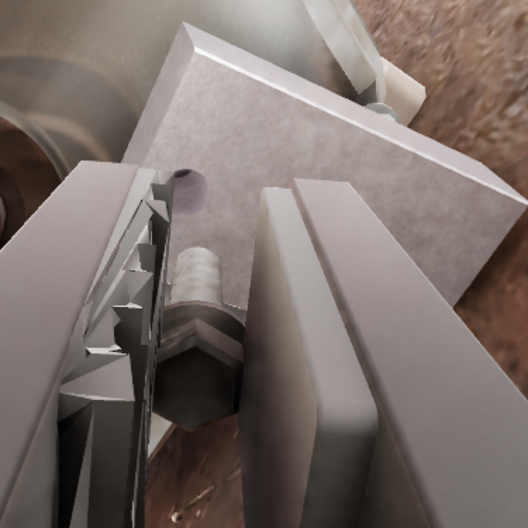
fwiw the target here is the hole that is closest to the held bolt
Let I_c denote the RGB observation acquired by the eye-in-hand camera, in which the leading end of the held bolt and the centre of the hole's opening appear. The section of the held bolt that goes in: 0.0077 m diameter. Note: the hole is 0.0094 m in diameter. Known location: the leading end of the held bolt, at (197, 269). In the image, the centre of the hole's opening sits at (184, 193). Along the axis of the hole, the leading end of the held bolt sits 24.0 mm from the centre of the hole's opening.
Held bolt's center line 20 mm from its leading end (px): (195, 323)
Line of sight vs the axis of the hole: 24°
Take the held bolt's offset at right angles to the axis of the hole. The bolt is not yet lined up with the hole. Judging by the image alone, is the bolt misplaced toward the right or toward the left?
Toward the left
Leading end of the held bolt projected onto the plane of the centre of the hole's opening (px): (183, 208)
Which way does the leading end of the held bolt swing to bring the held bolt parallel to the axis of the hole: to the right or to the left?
Left
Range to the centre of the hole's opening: 13.6 cm
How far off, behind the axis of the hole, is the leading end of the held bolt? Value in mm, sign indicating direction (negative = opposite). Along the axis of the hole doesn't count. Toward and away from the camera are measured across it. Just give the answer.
2.9
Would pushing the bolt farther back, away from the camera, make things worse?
Yes
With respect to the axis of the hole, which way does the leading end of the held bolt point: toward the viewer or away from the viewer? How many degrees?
9° away
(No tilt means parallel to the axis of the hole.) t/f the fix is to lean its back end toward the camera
false
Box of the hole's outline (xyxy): [159, 168, 210, 216]
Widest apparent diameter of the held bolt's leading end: 48 px
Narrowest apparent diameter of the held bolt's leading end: 45 px
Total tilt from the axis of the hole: 11°
